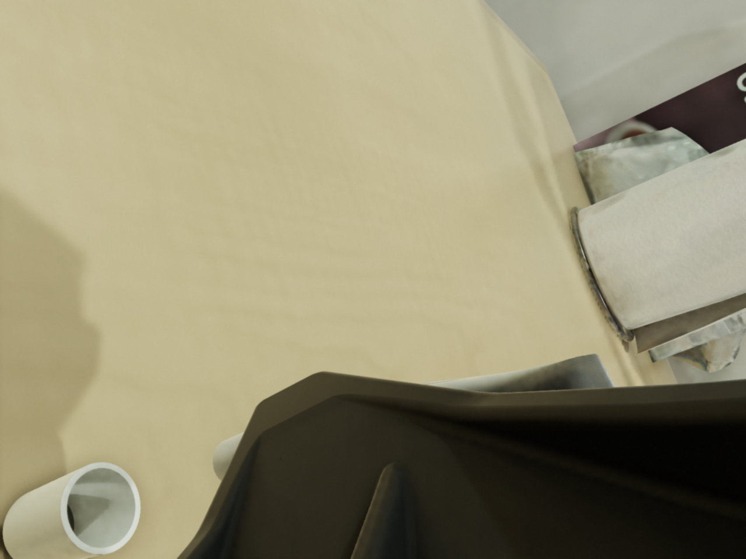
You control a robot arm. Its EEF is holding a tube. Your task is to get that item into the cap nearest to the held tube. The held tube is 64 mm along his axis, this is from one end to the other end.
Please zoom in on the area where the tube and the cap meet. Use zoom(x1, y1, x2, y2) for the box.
zoom(0, 269, 290, 559)
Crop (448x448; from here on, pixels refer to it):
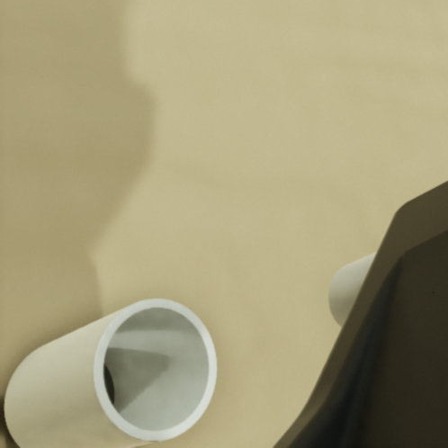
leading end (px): (348, 297)
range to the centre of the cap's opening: 12.4 cm

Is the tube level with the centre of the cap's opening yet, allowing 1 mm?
no
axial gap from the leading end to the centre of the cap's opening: 22.2 mm
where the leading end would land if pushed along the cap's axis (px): (213, 341)
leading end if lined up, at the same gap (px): (297, 323)

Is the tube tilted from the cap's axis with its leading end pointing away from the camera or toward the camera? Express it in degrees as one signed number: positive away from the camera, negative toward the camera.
1.2

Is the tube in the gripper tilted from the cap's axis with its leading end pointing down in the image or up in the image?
up

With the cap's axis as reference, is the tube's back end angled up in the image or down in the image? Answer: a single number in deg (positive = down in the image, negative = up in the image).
8.0

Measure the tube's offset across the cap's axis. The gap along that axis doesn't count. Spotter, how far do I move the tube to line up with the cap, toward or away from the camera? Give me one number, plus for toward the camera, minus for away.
+7.6 mm

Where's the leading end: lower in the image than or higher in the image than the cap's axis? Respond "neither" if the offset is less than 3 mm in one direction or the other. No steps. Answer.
neither

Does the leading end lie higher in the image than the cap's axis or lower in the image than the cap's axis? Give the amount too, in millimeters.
0.8 mm higher
